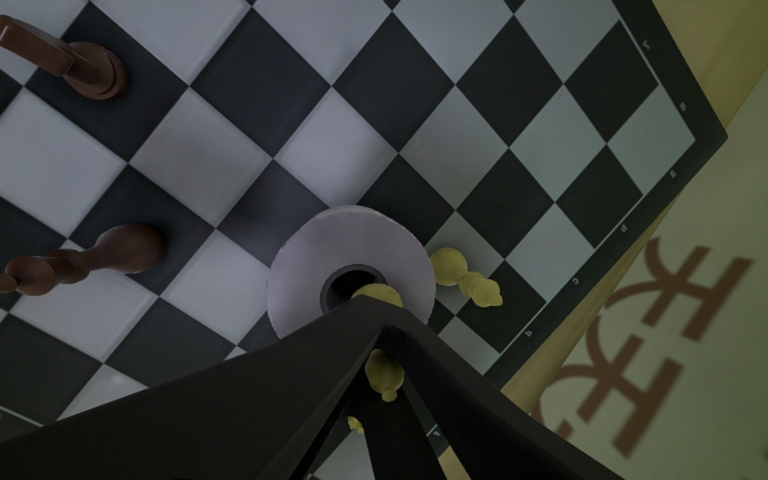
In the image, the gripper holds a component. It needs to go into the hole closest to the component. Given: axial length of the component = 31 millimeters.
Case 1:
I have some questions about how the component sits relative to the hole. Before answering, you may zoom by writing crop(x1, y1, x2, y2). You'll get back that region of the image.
crop(290, 230, 480, 420)
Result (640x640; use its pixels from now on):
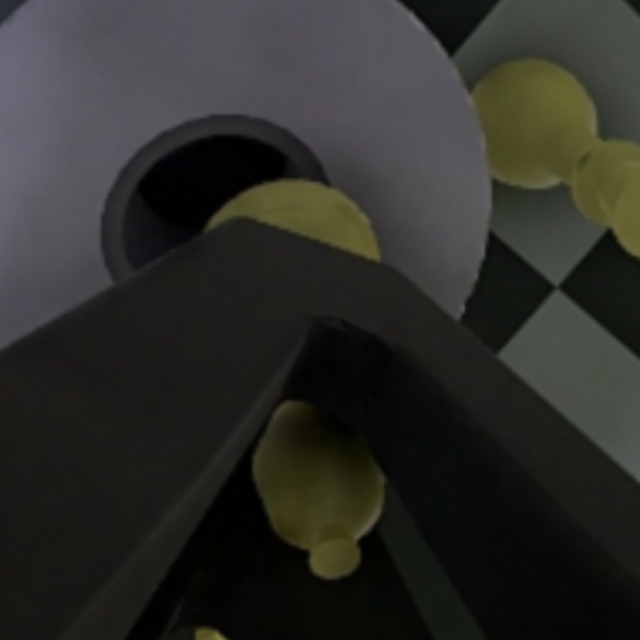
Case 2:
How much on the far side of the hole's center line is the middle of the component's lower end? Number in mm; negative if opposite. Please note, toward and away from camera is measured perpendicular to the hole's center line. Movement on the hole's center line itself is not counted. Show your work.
Leading end at (284, 260), hole at (219, 224)
Gap along the axis ≈ 1.5 mm
Pushed straight in, it lands at (282, 253)
Its miss has a component of 42.0 px further from the camera
Scale that way ≈ 10.22 px/mm
Offset = 42.0 / 10.22 = 4.1 mm
=> +4.1
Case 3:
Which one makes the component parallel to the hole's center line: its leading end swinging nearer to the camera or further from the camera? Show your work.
Leading end at (284, 260)
30 mm back along its center line: (312, 535)
If it were straight, that would be at (347, 490)
The difference has a component of 37.6 px further from the camera
At about 15.14 px/mm, that's 37.6 / 15.14 = 2.5 mm
Its tail end leans asin(2.5 / 30) = 5° that way, so its leading end points nearer to the camera
=> further
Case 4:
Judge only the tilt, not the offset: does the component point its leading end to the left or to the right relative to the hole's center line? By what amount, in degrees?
5° right
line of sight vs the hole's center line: 23°
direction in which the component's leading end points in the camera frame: [-0.09, -0.28, 0.96]
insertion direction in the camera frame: [-0.16, -0.18, 0.97]
